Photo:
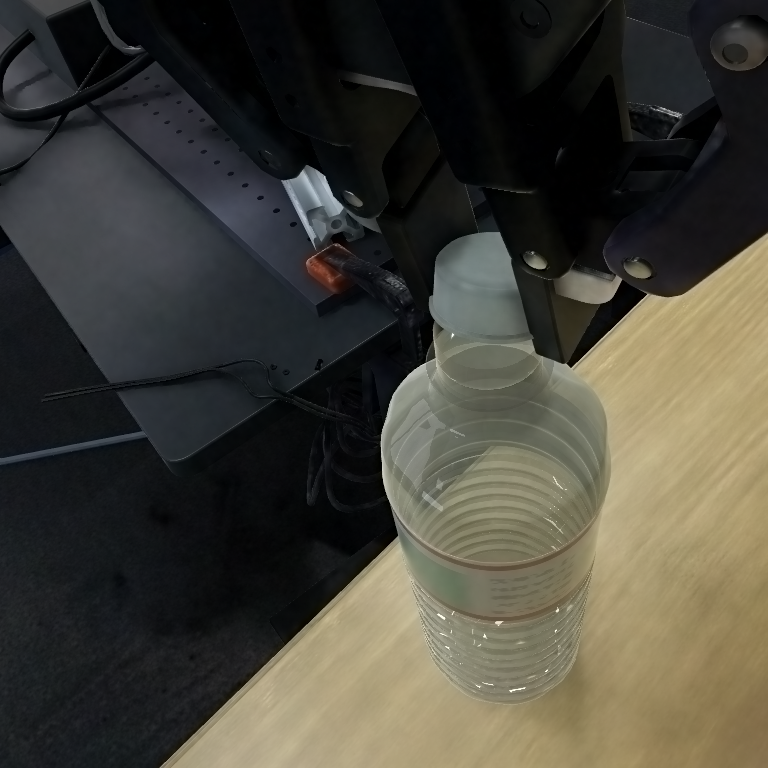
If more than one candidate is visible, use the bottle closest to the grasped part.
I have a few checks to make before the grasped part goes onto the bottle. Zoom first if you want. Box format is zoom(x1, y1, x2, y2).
zoom(390, 210, 620, 440)
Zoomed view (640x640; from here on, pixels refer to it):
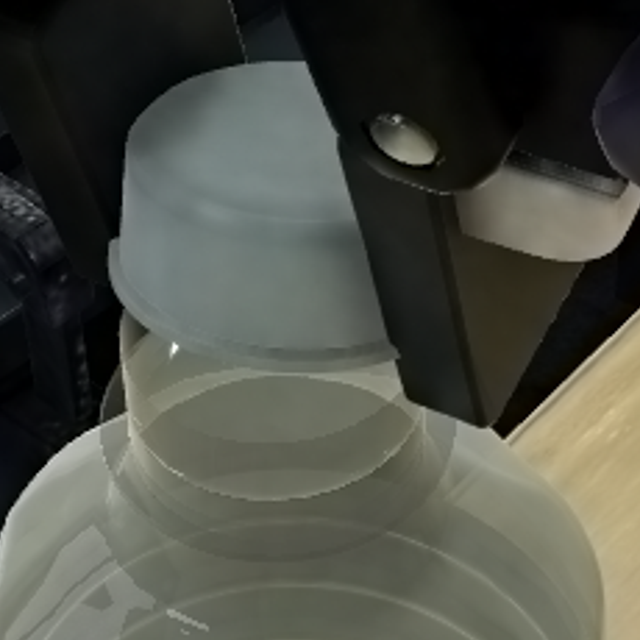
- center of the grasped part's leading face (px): [287, 269]
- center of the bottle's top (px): [273, 385]
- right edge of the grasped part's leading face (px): [469, 275]
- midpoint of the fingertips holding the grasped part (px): [336, 251]
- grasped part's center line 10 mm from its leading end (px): [297, 162]
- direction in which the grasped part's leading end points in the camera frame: [0.02, 0.78, 0.63]
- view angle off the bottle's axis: 42°
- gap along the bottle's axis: 11.0 mm
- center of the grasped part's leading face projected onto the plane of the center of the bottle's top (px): [290, 360]
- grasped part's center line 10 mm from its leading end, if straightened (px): [284, 178]
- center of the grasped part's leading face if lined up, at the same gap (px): [269, 294]

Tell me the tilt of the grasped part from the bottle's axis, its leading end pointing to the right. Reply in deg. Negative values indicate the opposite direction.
-6

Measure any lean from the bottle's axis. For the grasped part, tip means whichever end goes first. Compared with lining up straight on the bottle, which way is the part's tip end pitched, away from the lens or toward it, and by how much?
Toward the lens, 12°

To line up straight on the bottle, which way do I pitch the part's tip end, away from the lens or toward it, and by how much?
Away from the lens, 12°

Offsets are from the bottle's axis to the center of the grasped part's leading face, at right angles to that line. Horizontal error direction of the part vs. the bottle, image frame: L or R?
R

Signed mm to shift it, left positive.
1.5 mm

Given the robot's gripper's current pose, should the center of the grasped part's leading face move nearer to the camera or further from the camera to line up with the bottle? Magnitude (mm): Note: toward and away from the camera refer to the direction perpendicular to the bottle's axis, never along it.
nearer, 2.7 mm

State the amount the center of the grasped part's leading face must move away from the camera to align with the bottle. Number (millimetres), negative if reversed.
-2.7
